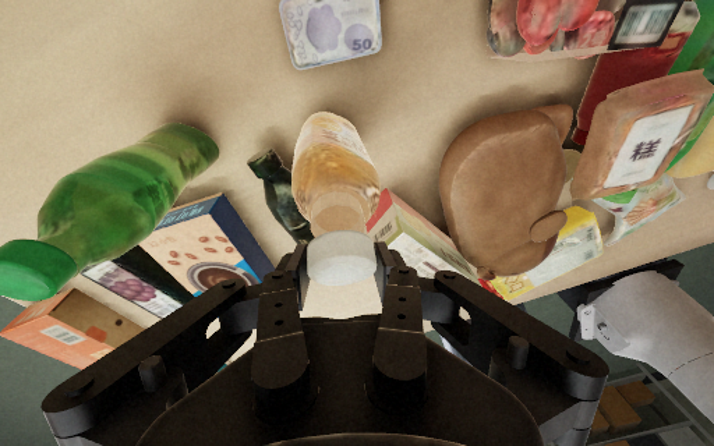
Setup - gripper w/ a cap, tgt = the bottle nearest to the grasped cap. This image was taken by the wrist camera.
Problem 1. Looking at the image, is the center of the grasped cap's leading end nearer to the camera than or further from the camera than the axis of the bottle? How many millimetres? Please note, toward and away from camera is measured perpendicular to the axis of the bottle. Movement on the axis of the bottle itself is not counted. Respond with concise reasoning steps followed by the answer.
Leading end at (340, 247), bottle at (338, 226)
Gap along the axis ≈ 9.0 mm
Pushed straight on, it lands at (339, 237)
Its miss has a component of 11.0 px further from the camera
Scale that way ≈ 1.3 px/mm
Offset = 11.0 / 1.3 = 8.5 mm
Final answer: 8.5 mm further
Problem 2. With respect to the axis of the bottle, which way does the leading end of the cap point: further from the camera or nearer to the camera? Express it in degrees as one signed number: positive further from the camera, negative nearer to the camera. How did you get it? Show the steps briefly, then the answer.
Leading end at (340, 247)
10 mm back along its center line: (341, 262)
If it were straight, that would be at (341, 258)
The difference has a component of 4.5 px further from the camera
At about 1.28 px/mm, that's 4.5 / 1.28 = 3.5 mm
Its tail end leans asin(3.5 / 10) = 20° that way, so its leading end points nearer to the camera
Final answer: -20
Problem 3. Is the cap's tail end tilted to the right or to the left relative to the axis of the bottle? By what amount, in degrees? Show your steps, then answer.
Leading end at (340, 247)
10 mm back along its center line: (341, 262)
If it were straight, that would be at (341, 258)
The difference has a component of 0.2 px to the right
At about 1.77 px/mm, that's 0.2 / 1.77 = 0.1 mm
Its tail end leans asin(0.1 / 10) = 1° that way, so its leading end points to the left
Final answer: 1° right
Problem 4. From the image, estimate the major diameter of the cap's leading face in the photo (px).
66
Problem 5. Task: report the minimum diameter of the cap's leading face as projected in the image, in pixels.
32
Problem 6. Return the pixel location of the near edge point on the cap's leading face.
(339, 229)
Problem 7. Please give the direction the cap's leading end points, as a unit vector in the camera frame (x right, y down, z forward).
[-0.12, -0.83, 0.55]
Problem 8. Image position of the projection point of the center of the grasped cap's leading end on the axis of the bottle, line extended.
(338, 235)
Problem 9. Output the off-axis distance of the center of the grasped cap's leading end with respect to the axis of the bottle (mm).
8.5
